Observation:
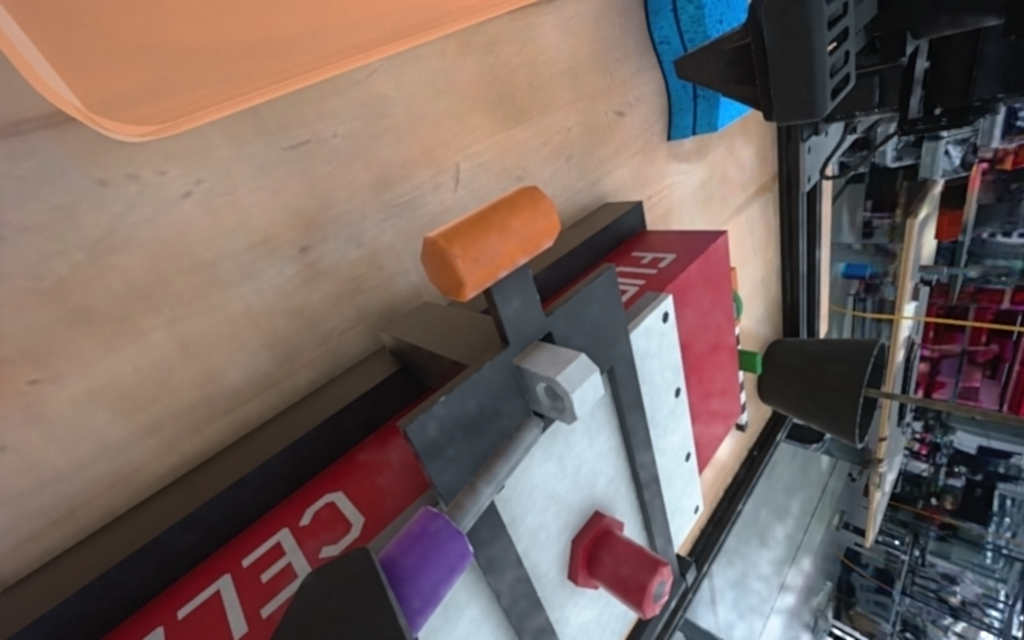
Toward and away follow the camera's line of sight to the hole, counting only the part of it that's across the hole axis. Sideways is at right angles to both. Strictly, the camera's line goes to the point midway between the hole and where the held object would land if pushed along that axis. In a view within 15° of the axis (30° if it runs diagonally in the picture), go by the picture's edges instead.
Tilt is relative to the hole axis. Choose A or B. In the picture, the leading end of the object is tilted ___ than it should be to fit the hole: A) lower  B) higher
B

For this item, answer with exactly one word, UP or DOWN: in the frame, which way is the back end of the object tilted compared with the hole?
DOWN

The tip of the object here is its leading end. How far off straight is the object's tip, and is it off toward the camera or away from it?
8°, away from the camera

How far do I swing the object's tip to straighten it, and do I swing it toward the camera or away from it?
8°, toward the camera

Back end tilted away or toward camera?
toward

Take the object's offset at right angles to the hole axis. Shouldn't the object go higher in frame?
Yes
